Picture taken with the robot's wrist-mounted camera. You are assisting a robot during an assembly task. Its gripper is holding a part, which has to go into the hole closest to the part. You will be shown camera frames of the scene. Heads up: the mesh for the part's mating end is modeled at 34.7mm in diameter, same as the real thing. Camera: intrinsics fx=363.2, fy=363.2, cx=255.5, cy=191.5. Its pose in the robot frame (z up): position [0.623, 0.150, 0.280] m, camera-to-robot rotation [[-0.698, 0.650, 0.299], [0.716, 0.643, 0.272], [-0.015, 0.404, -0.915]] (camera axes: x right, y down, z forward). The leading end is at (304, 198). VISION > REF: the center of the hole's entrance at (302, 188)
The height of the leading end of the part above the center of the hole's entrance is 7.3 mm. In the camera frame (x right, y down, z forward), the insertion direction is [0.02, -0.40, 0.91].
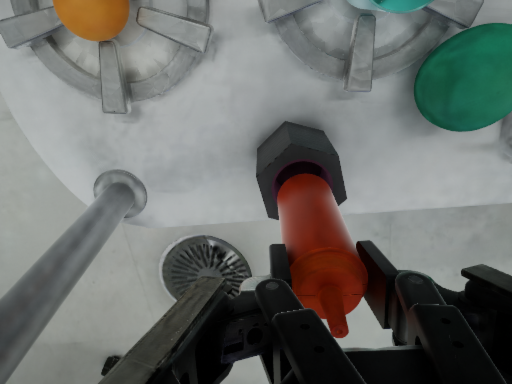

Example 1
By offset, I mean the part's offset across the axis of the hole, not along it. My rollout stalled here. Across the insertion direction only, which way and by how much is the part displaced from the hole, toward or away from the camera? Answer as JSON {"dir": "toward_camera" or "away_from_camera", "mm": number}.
{"dir": "away_from_camera", "mm": 4.1}
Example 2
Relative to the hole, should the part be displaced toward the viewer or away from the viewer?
Toward the viewer
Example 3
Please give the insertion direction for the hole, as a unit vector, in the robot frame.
[0.00, 0.00, -1.00]
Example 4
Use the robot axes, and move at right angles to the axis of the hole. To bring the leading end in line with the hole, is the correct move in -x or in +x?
-x
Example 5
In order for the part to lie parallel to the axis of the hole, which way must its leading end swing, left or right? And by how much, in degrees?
0 deg
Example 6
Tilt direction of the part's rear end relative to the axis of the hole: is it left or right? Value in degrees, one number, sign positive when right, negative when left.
0
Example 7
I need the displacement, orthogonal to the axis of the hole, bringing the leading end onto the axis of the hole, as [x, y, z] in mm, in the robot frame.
[-2.3, -3.4, 0.0]
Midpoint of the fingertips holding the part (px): (319, 261)
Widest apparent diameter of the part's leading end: 55 px
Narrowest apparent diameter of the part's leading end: 49 px
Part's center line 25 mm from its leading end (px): (309, 217)
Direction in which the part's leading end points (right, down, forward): [0.01, -0.41, 0.91]
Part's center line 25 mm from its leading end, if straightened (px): (309, 216)
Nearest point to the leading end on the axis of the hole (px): (303, 192)
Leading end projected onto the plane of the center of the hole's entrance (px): (303, 193)
